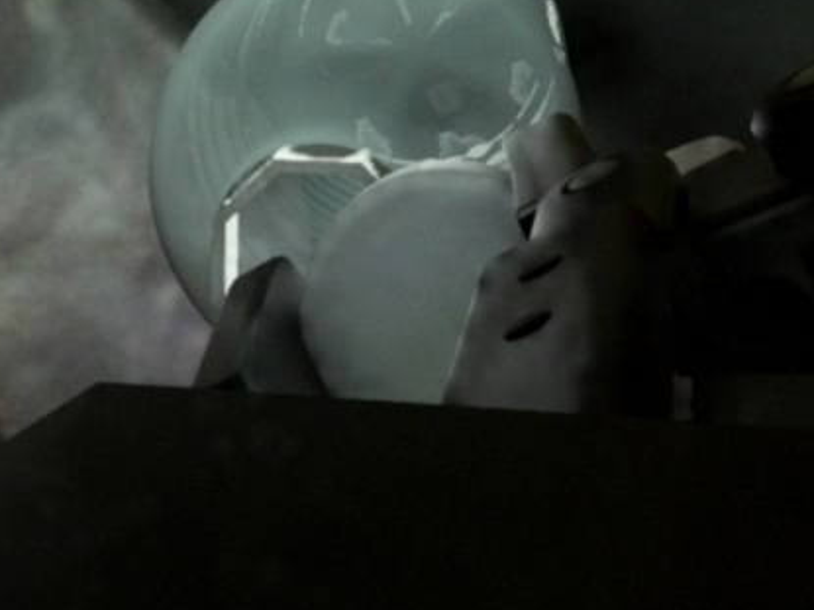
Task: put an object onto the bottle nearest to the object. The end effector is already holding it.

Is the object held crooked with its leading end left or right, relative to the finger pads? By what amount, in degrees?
0 deg
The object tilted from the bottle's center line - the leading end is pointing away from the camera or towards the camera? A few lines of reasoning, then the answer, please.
Leading end at (454, 300)
10 mm back along its center line: (446, 316)
If it were straight, that would be at (451, 327)
The difference has a component of 8.3 px towards the camera
At about 9.84 px/mm, that's 8.3 / 9.84 = 0.8 mm
Its back end leans asin(0.8 / 10) = 5° that way, so its leading end points away from the camera
So: Away
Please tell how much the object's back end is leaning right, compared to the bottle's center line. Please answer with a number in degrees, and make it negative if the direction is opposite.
-4
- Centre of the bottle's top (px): (316, 265)
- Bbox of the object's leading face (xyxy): [315, 159, 597, 442]
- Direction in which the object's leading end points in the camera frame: [0.20, 0.05, 0.98]
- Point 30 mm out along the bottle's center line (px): (280, 347)
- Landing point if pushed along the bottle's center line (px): (455, 290)
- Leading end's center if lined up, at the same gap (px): (312, 274)
